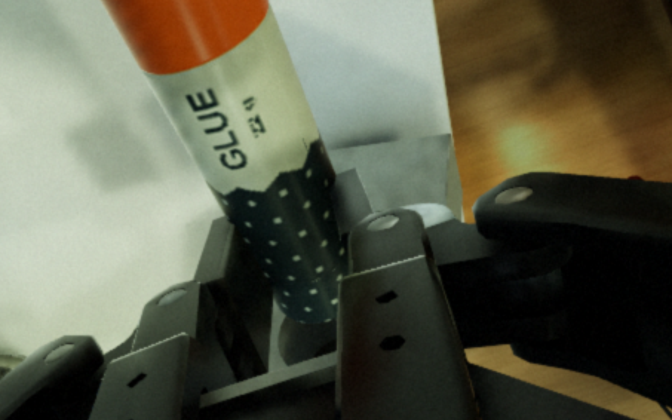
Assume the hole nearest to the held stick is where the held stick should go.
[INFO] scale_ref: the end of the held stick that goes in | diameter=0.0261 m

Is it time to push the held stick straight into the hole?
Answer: No. Move the held stick 4.2 mm left and 4.6 mm away from the camera. Then guide it straight in.
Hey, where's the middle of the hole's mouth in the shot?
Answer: [329, 330]
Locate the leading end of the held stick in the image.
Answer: [322, 282]
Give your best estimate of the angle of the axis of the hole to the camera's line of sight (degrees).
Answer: 39
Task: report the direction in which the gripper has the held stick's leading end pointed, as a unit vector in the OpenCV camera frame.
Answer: [0.36, 0.65, 0.66]
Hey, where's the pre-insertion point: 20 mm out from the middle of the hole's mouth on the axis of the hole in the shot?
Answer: [307, 288]
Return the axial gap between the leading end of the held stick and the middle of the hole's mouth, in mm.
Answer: 24.5
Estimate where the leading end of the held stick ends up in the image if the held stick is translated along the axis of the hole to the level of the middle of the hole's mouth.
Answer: [348, 335]
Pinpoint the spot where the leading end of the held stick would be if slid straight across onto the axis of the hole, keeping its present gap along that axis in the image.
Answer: [302, 278]
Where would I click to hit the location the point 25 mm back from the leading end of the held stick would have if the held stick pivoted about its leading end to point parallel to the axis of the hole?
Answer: [290, 216]
